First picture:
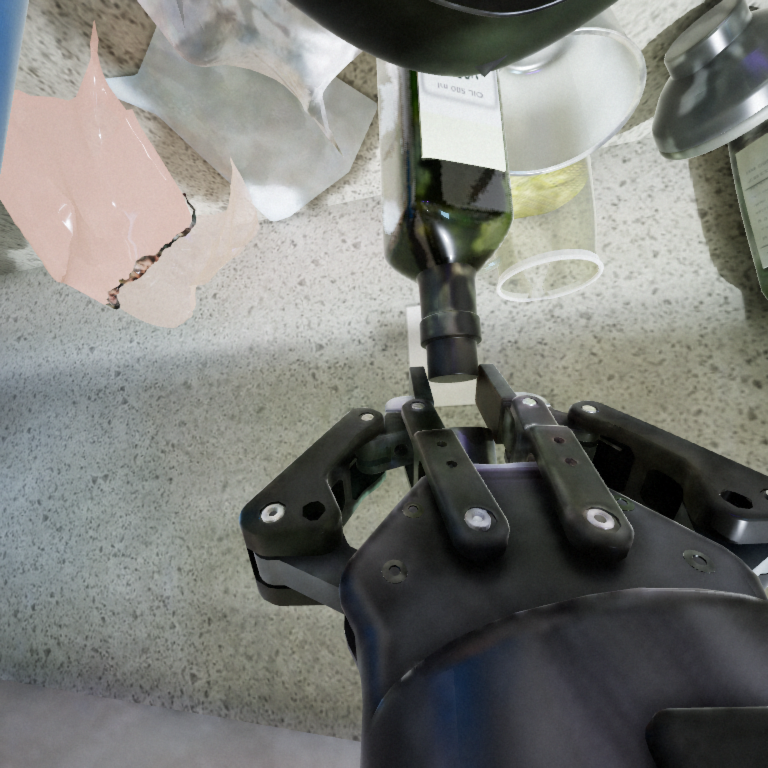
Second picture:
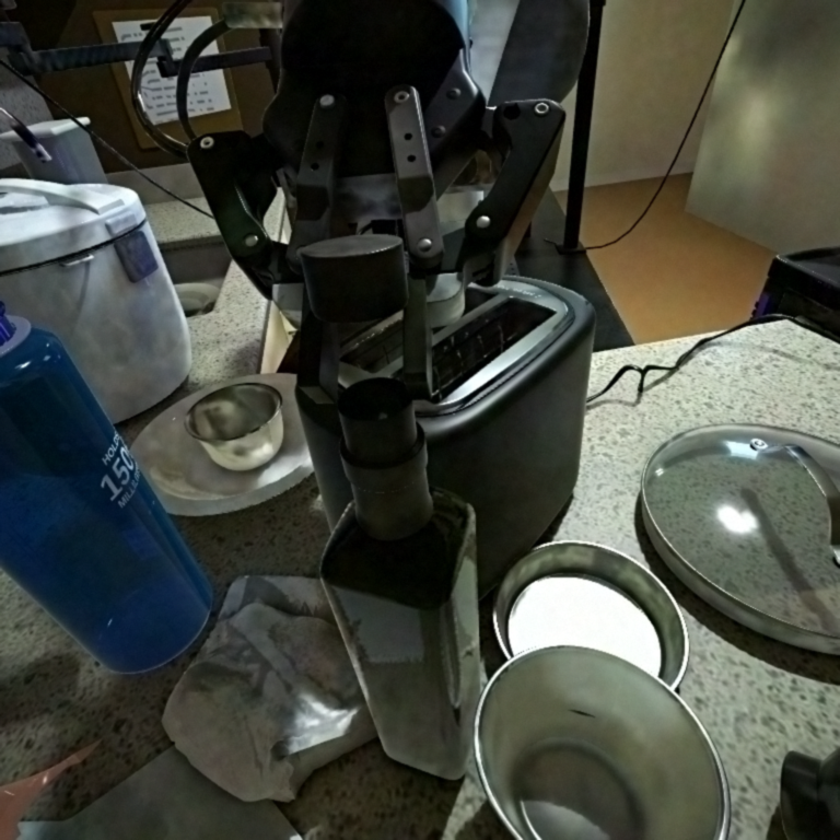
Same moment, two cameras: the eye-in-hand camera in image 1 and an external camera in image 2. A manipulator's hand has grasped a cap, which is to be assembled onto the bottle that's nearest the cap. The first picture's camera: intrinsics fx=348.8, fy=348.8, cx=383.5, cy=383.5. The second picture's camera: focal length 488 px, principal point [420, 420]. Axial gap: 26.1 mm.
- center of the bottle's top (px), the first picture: [453, 379]
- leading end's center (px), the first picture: [457, 432]
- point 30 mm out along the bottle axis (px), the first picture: [457, 440]
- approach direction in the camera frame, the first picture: [-0.04, -0.99, 0.17]
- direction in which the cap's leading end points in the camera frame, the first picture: [-0.02, -0.96, 0.29]
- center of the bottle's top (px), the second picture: [374, 397]
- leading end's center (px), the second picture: [361, 307]
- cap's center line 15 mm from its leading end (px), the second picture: [353, 258]
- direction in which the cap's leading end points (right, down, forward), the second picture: [0.09, 0.85, 0.51]
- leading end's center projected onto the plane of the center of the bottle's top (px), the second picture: [373, 377]
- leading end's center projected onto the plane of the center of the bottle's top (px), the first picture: [453, 374]
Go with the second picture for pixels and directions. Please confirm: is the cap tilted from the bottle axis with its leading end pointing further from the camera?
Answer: no
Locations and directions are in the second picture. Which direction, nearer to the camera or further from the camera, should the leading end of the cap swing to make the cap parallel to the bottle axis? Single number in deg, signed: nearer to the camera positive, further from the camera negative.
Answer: -7
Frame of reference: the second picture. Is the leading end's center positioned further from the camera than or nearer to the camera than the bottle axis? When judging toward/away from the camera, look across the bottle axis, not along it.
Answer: further
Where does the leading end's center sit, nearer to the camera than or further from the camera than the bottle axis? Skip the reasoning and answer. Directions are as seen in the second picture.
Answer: further
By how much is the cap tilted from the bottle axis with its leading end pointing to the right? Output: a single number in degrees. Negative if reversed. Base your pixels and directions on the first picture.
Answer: -1
